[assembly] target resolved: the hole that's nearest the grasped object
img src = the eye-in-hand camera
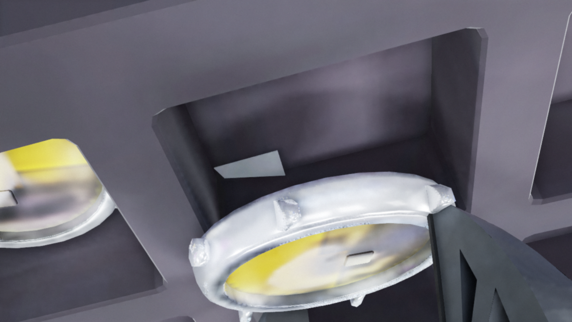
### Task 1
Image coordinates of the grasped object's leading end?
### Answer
[321, 231]
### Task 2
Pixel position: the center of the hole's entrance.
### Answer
[332, 172]
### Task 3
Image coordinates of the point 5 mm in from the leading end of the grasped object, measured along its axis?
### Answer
[327, 252]
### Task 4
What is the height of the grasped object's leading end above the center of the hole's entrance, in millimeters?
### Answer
8.1
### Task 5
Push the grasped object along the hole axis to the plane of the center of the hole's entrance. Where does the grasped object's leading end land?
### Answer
[314, 200]
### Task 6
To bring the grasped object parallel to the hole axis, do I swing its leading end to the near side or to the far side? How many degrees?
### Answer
11° to the far side
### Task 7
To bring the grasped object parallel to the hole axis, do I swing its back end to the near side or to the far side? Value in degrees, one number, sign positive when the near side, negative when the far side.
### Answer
11
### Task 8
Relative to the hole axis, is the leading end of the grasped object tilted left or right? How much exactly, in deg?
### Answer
1° left
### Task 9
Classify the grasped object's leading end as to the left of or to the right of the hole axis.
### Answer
Left
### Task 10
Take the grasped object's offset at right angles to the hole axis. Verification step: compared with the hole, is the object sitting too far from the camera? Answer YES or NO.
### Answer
YES
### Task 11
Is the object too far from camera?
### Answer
Yes
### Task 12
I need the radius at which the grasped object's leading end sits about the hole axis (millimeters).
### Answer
10.2
